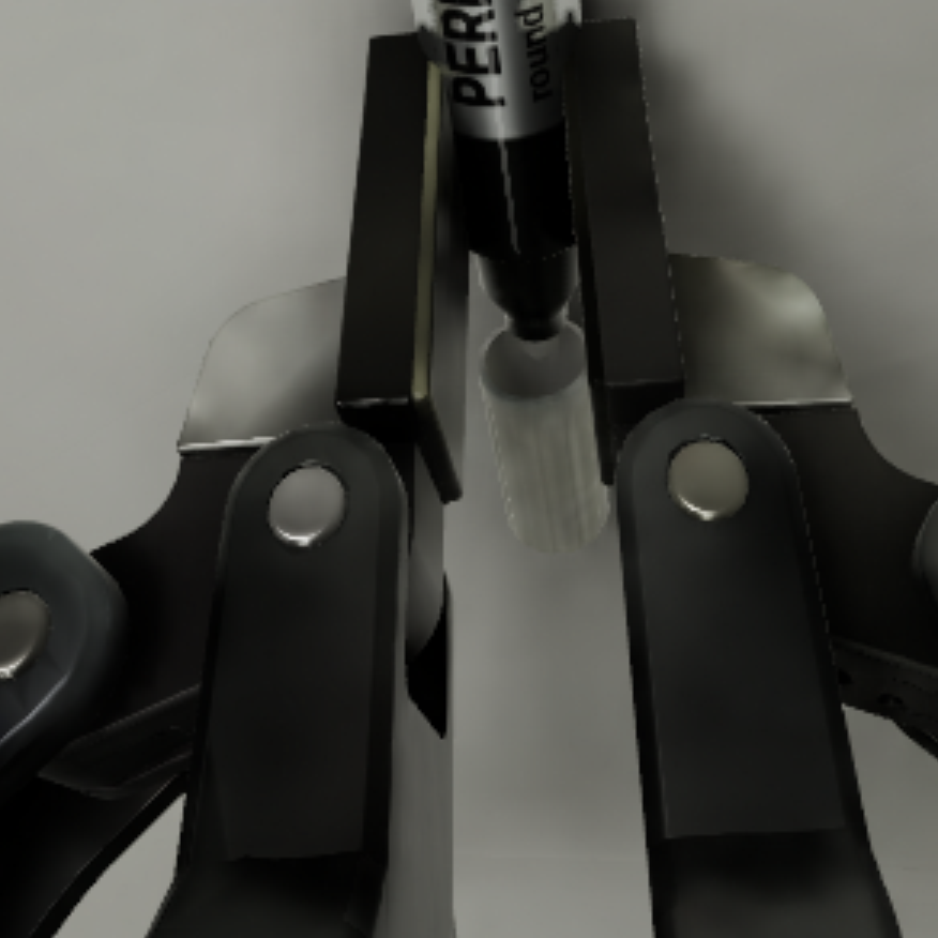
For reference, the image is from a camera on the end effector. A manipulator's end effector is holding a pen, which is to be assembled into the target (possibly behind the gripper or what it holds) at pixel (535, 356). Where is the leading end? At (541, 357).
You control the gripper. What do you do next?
It's lined up and straight, so push it straight in.
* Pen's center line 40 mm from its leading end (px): (503, 61)
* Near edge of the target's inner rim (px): (541, 397)
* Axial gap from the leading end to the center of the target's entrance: 0 mm
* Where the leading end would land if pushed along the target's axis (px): (541, 358)
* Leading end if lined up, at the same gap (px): (535, 356)
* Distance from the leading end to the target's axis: 1 mm
